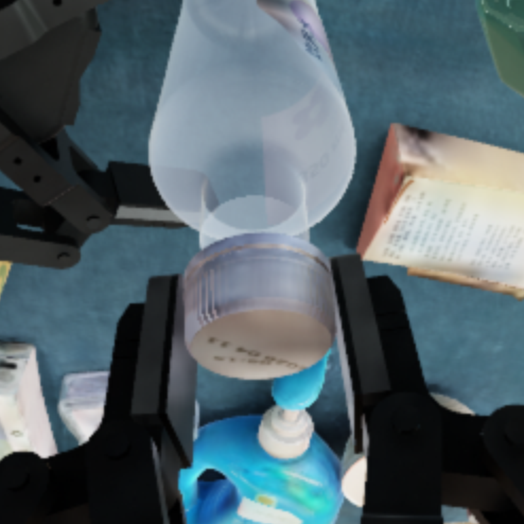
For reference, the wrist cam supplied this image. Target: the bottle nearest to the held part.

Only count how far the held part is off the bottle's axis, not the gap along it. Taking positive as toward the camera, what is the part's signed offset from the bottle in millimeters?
-4.9 mm
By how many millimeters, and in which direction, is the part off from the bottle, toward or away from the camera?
4.9 mm away from the camera
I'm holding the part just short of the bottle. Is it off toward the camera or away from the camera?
It's off away from the camera.
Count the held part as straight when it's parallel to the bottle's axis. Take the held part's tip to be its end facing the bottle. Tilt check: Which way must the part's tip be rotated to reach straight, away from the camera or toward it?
The tip must be rotated 11° away from the camera.
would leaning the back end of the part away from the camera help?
no
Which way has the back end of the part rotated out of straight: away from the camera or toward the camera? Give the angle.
Away from the camera, 11°
